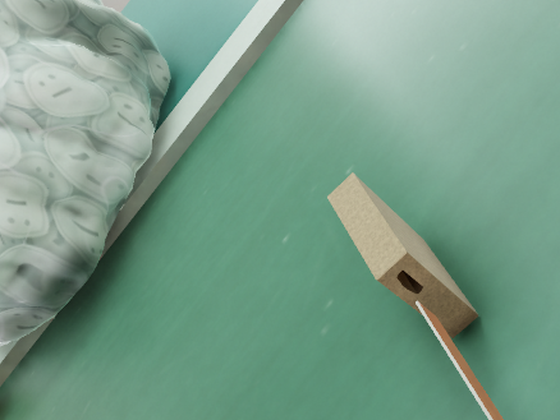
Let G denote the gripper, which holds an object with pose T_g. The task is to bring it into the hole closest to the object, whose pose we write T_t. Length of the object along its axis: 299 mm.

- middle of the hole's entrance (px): x=409, y=283
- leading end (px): x=425, y=309
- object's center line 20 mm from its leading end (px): x=449, y=348
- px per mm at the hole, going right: 3.0
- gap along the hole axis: 17 mm
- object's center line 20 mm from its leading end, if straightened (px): x=452, y=351
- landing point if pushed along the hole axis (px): x=405, y=277
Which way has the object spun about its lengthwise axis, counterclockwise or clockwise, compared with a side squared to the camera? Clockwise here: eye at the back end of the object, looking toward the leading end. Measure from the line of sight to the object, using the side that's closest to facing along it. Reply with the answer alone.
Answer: counterclockwise
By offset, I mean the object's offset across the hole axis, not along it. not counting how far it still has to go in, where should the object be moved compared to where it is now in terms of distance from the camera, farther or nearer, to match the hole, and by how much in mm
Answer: farther, 3 mm
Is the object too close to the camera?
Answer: Yes.
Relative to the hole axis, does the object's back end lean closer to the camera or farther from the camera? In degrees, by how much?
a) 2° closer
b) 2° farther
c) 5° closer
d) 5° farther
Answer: c
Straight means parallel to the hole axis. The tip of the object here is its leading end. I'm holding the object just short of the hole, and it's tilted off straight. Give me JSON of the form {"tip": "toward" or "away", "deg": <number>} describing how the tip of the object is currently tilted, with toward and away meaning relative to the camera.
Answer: {"tip": "away", "deg": 5}
